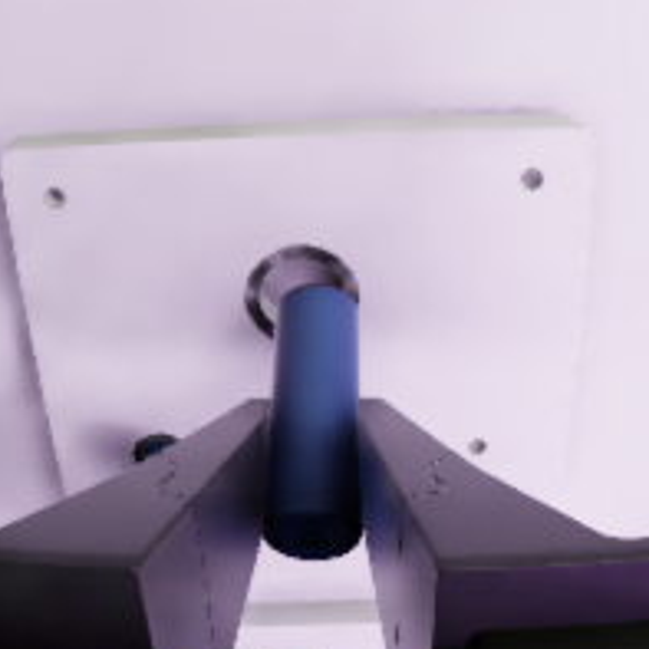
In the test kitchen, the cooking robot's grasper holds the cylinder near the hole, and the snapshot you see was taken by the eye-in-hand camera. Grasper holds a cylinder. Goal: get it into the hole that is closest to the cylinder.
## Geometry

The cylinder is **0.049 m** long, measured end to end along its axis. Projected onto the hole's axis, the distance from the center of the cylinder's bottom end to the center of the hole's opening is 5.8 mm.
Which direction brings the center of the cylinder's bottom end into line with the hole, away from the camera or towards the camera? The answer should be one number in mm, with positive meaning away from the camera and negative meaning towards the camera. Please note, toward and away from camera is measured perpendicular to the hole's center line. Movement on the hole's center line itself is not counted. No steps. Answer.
0.3
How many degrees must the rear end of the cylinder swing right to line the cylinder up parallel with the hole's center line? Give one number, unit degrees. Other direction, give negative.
1
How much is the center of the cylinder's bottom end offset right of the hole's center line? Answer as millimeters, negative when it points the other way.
3.1
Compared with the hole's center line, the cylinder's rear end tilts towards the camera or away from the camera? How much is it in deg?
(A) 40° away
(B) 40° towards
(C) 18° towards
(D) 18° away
D
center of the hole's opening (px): [301, 297]
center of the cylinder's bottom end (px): [317, 310]
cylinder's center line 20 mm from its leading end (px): [315, 394]
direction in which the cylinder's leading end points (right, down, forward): [0.03, -0.69, 0.72]
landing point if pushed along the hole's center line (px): [317, 295]
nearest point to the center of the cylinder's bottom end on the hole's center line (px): [301, 311]
